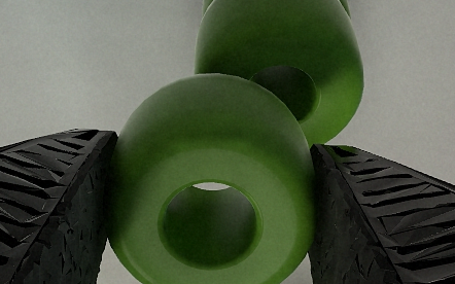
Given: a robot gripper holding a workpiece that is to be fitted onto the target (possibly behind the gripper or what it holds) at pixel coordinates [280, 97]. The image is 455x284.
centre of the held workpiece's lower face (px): (212, 154)
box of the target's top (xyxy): [200, 28, 362, 159]
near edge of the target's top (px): (279, 27)
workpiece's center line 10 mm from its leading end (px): (211, 188)
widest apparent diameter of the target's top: 163 px
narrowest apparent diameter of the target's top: 131 px
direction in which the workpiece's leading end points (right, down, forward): [0.00, -0.38, 0.93]
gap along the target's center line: 12.4 mm
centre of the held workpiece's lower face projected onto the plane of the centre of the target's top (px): (213, 104)
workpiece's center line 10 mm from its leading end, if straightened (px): (212, 201)

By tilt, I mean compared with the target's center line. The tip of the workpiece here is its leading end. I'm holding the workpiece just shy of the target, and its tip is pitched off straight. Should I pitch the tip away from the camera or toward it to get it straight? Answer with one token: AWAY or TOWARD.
TOWARD

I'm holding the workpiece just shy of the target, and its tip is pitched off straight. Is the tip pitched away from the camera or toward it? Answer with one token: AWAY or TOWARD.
AWAY

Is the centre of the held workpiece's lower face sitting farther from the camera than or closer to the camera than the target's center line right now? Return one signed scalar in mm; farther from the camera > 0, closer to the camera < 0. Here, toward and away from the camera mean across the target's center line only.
0.6
